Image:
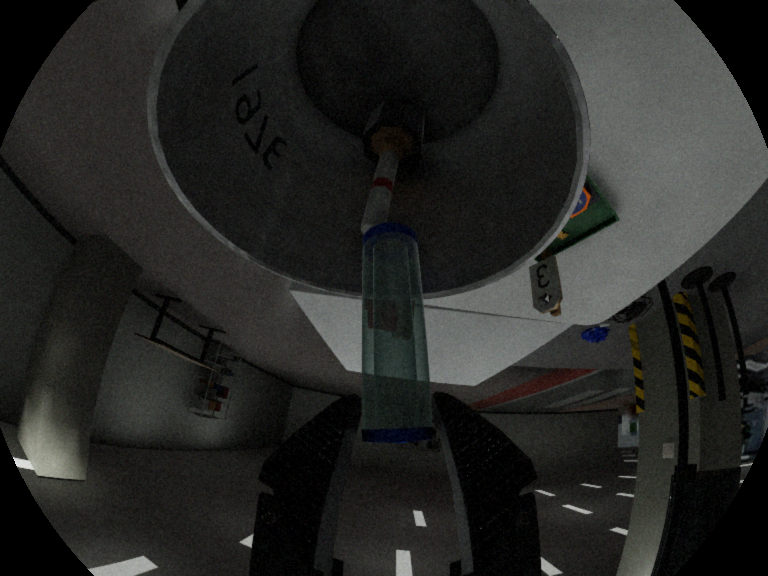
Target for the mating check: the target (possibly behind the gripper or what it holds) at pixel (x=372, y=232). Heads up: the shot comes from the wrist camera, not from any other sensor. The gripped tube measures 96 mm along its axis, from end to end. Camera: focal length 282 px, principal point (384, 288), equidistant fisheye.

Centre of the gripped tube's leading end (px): (389, 239)
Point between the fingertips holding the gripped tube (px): (396, 400)
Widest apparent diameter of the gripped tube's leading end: 54 px
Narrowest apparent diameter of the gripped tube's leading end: 33 px
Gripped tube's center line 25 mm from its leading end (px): (391, 281)
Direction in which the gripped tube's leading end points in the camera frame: [-0.02, -0.88, 0.47]
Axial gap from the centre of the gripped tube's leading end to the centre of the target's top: 3.0 mm
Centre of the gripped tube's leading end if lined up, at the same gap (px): (371, 236)
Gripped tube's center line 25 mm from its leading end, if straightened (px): (382, 281)
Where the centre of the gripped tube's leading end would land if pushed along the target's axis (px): (390, 235)

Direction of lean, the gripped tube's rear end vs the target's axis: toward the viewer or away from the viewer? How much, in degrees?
2 degrees toward

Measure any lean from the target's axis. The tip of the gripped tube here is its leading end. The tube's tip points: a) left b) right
a

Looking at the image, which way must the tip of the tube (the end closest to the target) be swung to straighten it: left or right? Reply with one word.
right
